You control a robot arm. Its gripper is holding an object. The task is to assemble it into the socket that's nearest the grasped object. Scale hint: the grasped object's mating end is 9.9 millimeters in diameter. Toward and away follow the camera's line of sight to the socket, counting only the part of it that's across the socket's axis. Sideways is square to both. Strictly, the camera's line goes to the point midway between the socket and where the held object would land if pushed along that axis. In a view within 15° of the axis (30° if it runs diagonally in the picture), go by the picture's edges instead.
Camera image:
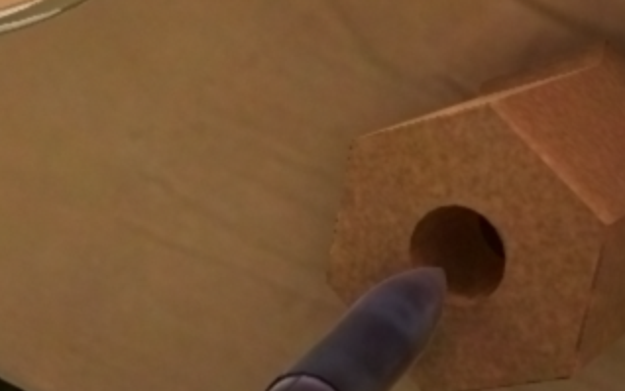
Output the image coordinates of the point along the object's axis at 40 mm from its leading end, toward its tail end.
(340,381)
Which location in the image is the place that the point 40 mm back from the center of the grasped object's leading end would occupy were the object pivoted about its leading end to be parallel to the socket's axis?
(280,360)
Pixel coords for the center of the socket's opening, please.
(456,255)
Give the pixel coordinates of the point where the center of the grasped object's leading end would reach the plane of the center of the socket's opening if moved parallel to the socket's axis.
(447,268)
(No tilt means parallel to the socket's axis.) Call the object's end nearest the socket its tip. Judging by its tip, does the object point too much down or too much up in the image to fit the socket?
up
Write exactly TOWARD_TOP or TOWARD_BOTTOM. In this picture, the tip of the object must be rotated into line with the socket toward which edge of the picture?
TOWARD_BOTTOM
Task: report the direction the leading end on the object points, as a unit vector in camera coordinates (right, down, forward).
[0.42, -0.22, 0.88]
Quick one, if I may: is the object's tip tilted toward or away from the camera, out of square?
Away
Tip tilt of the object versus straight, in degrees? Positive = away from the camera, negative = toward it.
+7°
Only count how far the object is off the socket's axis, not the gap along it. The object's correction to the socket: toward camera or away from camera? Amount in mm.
Toward camera, 2.0 mm.
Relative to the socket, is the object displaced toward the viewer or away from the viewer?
Away from the viewer
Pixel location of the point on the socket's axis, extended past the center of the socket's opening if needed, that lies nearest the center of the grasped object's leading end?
(448,259)
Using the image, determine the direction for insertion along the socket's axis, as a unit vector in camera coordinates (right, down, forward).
[0.58, -0.17, 0.80]
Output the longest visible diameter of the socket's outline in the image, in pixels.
104 px
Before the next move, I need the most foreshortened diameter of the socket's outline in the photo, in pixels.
92 px
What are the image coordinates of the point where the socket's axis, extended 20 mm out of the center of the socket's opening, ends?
(386,293)
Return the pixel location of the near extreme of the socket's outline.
(498,232)
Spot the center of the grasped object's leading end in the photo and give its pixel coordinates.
(439,272)
